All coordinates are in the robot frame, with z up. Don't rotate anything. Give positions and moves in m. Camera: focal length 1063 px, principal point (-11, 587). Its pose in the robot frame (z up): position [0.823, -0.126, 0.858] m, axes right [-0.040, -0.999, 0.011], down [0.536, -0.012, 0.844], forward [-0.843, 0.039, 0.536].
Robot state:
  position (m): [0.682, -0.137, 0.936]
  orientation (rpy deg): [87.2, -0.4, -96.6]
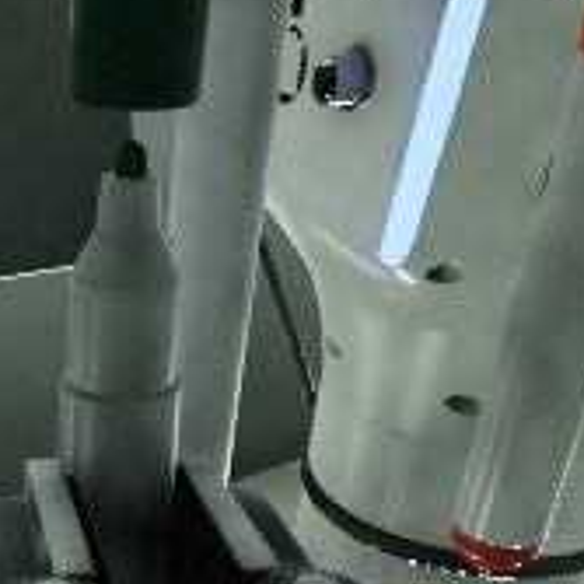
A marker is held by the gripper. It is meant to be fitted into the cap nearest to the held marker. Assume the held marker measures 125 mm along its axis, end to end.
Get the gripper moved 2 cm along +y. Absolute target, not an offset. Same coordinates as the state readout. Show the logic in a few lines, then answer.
Now at [0.682, -0.137, 0.936]
Move by [0.000, 0.020, 0.000]
x: 0.682 + 0.000 = 0.682
y: -0.137 + 0.020 = -0.117
z: 0.936 + 0.000 = 0.936
Final answer: [0.682, -0.117, 0.936]
